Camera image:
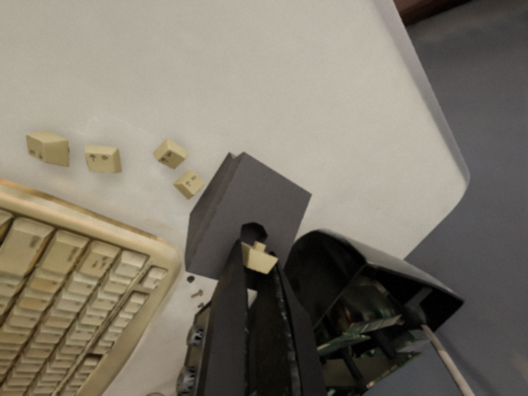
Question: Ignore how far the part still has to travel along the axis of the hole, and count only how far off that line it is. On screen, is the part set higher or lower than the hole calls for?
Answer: lower
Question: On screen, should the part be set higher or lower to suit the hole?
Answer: higher
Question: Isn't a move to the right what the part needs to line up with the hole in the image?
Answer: Yes
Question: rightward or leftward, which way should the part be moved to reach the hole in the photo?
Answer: rightward
